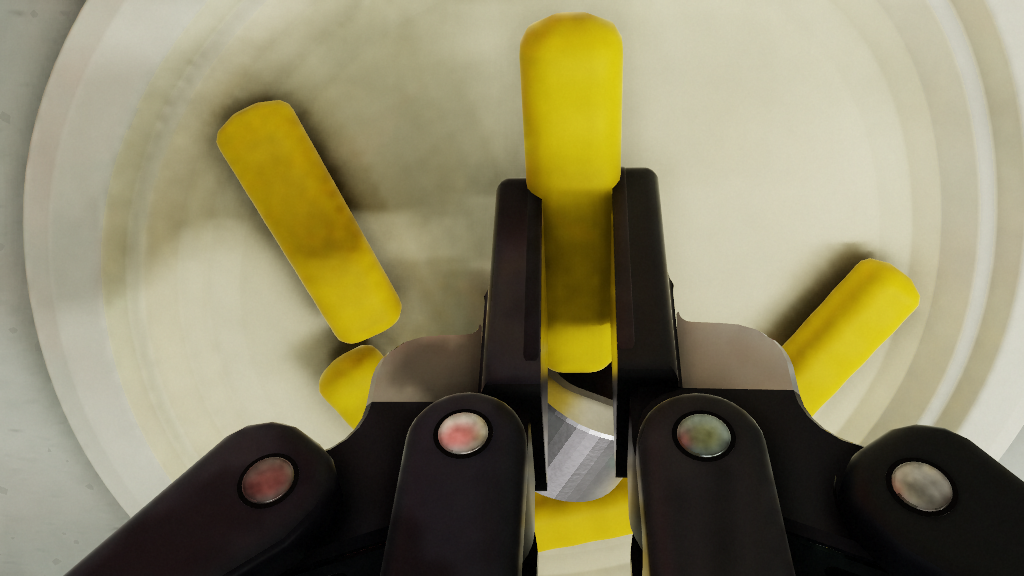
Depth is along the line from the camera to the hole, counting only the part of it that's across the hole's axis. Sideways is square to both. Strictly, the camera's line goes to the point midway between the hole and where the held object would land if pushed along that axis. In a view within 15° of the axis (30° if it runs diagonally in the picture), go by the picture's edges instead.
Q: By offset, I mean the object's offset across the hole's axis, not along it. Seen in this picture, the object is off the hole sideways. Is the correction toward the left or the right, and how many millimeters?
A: Toward the right, 3 mm
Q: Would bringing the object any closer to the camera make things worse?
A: Yes
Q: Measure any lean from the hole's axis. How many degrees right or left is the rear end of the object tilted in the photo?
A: 25° left.
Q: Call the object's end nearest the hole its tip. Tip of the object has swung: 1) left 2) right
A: 2
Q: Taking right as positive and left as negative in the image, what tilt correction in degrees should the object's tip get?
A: -25°
